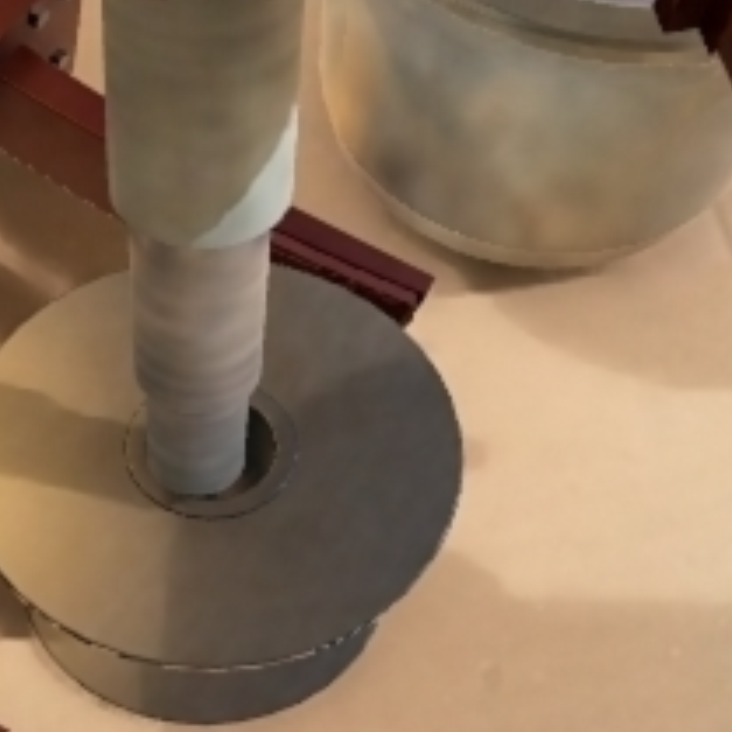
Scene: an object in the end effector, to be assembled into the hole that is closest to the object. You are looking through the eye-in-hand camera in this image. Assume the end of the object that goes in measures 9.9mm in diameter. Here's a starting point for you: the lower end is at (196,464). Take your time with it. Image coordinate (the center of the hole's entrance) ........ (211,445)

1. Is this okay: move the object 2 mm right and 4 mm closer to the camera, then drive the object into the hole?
No. That move goes the wrong way. Tilt the object's upper end 12 deg closer to the camera, pivoting on its lower end. Move the object 2 mm right and 4 mm farther from the camera. Then slide it straight in.
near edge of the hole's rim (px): (209,498)
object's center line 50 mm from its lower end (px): (201,144)
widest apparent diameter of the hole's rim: 127 px
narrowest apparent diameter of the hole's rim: 103 px
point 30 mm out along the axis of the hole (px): (216,336)
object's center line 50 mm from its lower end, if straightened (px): (199,244)
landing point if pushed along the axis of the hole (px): (196,472)
